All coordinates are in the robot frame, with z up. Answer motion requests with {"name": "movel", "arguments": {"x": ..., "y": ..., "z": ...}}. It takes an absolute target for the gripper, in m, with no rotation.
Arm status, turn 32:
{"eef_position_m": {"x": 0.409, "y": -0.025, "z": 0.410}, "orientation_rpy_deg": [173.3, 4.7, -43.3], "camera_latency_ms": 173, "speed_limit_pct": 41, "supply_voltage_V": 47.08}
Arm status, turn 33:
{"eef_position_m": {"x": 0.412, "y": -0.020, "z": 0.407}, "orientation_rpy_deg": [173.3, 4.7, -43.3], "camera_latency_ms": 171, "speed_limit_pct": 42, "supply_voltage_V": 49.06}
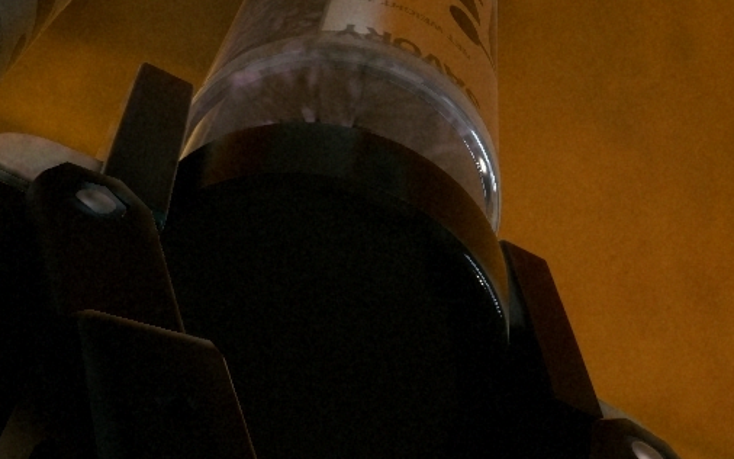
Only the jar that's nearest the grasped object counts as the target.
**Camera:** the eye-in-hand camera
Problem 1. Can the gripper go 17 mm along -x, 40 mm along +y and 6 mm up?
{"name": "movel", "arguments": {"x": 0.395, "y": 0.020, "z": 0.413}}
